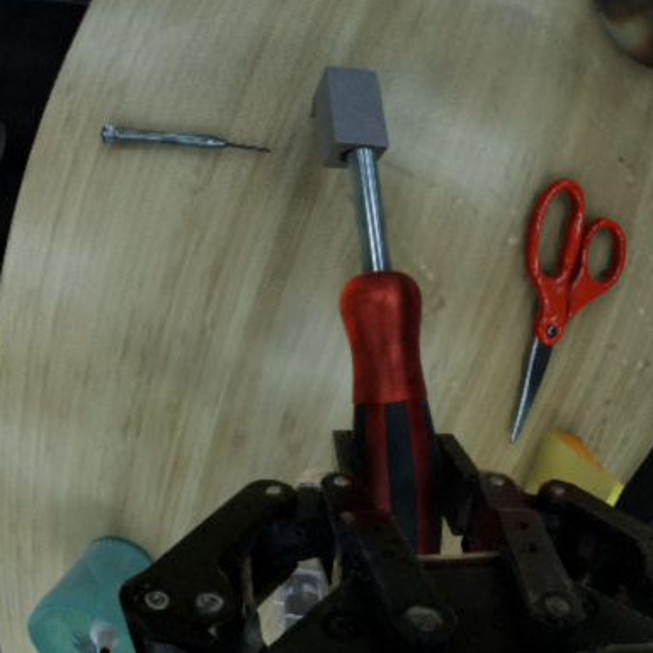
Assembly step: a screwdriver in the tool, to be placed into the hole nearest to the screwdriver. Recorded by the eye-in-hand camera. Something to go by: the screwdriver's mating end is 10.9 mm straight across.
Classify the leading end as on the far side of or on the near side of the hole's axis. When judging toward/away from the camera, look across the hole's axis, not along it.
Near side
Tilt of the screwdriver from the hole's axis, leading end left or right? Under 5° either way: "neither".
neither
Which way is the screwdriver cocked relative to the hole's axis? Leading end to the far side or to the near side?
Near side
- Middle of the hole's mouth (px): (353, 156)
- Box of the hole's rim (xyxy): [339, 148, 368, 162]
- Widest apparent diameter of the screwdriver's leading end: 29 px
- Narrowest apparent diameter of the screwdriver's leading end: 13 px
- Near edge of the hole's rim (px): (352, 148)
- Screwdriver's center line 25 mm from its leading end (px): (369, 214)
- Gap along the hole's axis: 3.4 mm
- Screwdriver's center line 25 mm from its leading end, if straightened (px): (368, 213)
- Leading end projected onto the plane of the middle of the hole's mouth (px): (360, 146)
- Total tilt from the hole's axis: 2°
